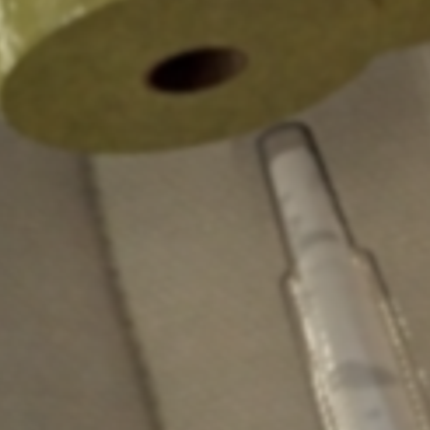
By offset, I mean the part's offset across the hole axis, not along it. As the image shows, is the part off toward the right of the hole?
Yes
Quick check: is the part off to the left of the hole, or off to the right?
It's off to the right.
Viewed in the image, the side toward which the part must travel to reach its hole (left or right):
Left
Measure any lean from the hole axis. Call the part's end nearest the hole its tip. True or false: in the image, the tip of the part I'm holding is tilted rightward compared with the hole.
False
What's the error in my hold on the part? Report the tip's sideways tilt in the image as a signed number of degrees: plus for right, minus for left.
-3°
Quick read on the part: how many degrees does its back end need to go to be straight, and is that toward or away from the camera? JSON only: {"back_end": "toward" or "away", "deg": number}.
{"back_end": "away", "deg": 12}
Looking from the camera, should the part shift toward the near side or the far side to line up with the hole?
Near side
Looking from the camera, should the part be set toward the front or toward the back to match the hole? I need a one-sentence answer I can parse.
It should be set toward the front.
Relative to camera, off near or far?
Far
